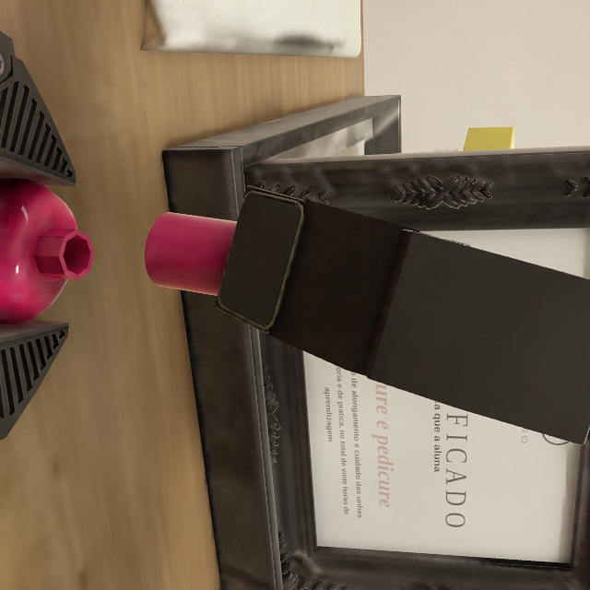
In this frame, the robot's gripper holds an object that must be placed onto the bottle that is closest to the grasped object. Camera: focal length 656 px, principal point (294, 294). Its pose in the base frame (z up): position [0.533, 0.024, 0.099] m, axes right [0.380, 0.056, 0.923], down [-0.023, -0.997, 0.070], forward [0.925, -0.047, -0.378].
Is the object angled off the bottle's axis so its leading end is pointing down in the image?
No
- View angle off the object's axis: 60.9°
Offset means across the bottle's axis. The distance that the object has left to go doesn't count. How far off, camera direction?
6.1 mm too close to the camera.
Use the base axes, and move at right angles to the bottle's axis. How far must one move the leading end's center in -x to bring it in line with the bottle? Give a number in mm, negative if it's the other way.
-6.1
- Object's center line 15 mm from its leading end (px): (219, 257)
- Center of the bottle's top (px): (77, 254)
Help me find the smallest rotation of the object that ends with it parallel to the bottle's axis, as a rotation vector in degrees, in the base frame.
[-5, -5, 0]
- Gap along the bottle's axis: 31.1 mm
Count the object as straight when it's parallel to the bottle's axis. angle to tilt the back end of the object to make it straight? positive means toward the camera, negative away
+4.6°
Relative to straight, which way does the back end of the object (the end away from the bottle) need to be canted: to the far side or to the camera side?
Camera side
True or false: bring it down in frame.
True
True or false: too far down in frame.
False
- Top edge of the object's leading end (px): (167, 211)
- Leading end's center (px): (163, 249)
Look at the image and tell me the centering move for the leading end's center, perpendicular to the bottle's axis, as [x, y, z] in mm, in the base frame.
[6.1, -2.6, 0.0]
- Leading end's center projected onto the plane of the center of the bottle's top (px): (61, 243)
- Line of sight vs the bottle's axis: 49.3°
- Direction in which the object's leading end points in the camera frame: [-0.94, -0.16, 0.30]
